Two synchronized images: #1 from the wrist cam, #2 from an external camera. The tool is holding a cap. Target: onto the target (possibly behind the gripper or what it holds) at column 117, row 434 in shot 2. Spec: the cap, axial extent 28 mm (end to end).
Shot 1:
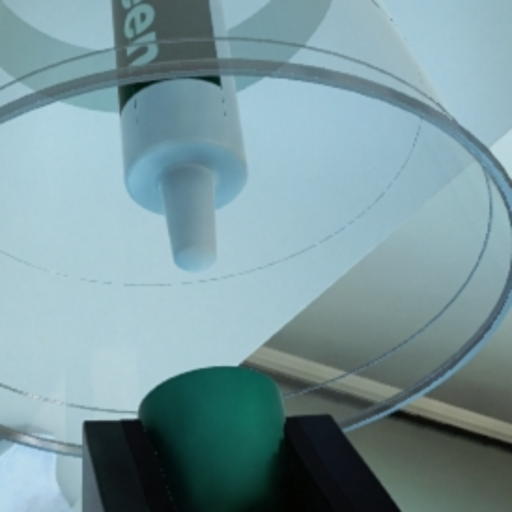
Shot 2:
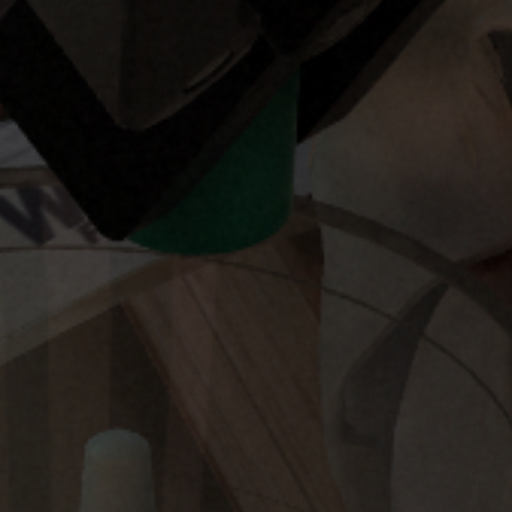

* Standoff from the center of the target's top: 26 mm
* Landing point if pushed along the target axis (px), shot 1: (186, 232)
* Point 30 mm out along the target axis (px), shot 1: (222, 466)
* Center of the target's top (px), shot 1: (196, 267)
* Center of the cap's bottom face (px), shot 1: (207, 400)

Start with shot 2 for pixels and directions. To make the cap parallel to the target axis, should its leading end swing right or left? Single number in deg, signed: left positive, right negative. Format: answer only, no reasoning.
1
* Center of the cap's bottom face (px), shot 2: (197, 212)
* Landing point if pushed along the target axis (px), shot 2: (195, 456)
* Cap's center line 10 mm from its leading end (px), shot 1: (216, 478)

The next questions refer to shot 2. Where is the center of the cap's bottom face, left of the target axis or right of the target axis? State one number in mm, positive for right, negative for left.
7
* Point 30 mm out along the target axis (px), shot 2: (118, 148)

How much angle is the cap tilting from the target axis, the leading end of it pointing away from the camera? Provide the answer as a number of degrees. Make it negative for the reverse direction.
-1

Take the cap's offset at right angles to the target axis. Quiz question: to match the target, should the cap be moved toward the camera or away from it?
Away from it
